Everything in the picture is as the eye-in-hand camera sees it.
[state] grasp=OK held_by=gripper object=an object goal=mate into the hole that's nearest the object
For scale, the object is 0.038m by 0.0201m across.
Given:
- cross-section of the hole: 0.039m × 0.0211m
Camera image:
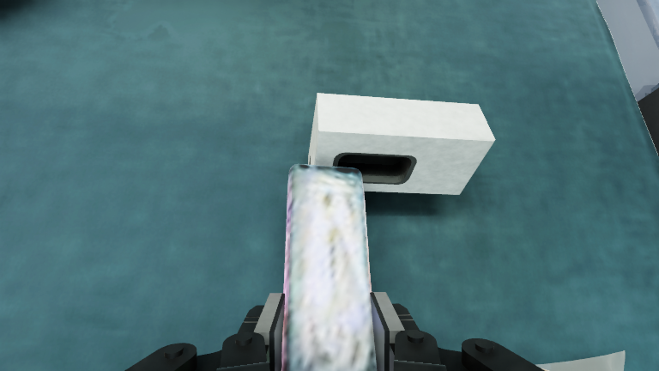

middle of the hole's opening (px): (373, 169)
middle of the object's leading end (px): (324, 173)
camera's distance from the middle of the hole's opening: 19.3 cm
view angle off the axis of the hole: 49.3°
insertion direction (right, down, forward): [-0.04, -0.78, 0.63]
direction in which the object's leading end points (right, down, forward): [-0.03, -0.81, 0.59]
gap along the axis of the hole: 1.4 mm
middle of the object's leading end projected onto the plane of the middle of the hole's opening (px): (323, 171)

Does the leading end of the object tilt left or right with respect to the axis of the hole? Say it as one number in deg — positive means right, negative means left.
1.1

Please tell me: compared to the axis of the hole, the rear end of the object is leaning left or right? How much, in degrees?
1.1° left

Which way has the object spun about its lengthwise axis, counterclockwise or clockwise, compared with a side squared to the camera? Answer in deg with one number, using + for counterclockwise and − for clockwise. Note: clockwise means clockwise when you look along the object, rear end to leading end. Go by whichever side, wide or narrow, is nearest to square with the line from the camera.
-7.8

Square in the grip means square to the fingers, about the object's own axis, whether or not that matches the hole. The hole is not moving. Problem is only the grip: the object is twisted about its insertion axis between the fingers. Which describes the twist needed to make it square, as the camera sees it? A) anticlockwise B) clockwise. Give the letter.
A

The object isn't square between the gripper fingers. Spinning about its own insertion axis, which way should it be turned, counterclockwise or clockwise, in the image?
counterclockwise

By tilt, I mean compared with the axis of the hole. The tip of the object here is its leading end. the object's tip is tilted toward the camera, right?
yes

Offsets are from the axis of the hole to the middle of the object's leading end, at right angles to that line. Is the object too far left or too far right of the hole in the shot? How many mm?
Left, 26.3 mm
